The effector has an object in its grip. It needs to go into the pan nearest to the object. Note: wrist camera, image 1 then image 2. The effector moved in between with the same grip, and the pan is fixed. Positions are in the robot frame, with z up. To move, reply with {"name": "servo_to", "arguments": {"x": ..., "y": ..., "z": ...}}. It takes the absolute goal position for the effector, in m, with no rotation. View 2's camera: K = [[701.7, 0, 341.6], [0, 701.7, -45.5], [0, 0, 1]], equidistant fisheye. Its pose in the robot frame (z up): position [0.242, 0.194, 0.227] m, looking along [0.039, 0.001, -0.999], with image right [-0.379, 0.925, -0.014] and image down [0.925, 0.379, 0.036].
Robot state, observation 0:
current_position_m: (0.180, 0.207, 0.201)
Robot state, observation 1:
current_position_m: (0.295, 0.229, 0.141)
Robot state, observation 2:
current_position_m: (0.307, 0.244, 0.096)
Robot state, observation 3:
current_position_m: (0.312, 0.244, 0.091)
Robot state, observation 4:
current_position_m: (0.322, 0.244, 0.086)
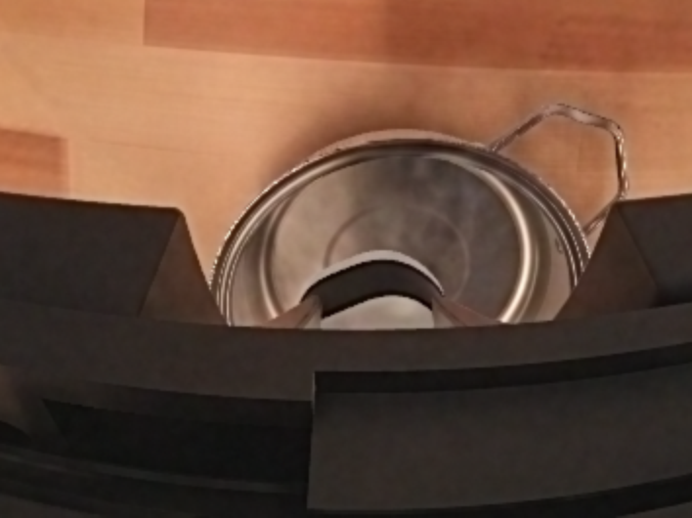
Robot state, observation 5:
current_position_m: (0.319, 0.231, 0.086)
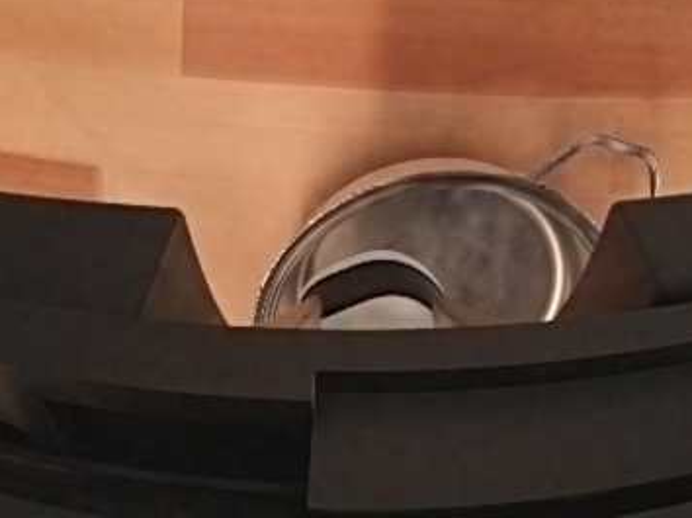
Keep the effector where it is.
{"name": "servo_to", "arguments": {"x": 0.319, "y": 0.231, "z": 0.086}}
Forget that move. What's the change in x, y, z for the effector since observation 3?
(0.007, -0.013, -0.005)
